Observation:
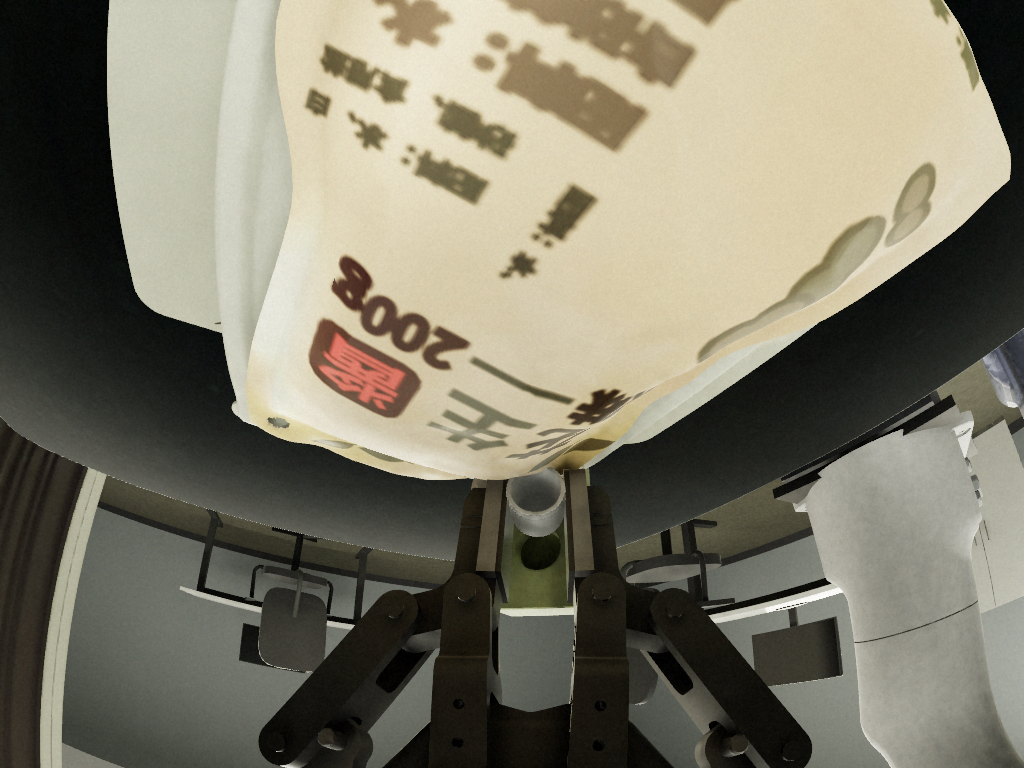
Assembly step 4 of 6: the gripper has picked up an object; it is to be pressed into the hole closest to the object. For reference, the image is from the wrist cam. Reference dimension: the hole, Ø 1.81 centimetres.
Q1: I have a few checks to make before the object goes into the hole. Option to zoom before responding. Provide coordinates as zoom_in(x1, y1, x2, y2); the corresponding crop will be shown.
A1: zoom_in(480, 490, 600, 610)
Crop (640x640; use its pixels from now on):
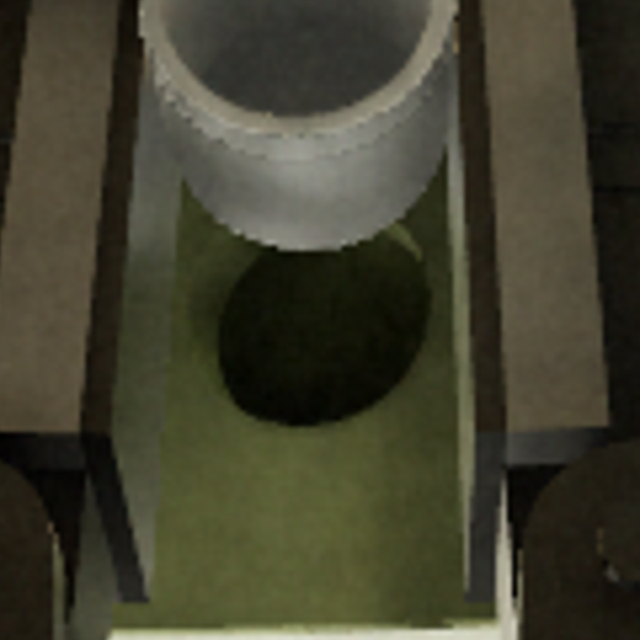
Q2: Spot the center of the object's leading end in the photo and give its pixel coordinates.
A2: [310, 129]
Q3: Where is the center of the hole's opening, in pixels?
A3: [306, 305]
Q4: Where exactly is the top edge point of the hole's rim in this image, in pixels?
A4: [303, 188]
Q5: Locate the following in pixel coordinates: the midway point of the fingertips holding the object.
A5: [307, 73]
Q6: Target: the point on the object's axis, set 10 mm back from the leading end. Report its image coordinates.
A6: [303, 61]
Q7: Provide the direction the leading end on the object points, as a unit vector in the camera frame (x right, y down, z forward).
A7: [0.09, 0.64, 0.76]
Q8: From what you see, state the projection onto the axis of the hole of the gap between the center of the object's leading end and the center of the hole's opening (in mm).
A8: 30.2
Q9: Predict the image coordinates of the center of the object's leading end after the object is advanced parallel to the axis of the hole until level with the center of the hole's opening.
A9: [385, 247]
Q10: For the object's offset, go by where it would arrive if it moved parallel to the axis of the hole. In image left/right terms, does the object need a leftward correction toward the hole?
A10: Yes
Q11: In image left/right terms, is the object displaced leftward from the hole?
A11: No
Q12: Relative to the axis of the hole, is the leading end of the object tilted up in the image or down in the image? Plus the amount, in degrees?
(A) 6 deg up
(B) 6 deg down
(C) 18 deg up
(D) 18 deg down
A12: B
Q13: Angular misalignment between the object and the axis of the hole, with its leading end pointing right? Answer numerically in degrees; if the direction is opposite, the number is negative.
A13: -8
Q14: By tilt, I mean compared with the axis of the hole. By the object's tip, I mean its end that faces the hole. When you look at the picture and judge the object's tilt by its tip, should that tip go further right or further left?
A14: The tip should go further right.
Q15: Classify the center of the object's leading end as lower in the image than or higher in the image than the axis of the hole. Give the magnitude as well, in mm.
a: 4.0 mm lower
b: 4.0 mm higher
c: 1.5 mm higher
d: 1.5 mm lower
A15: b
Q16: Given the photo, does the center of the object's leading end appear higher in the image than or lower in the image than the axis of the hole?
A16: Higher
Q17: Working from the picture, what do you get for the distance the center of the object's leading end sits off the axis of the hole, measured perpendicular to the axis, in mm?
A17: 7.1
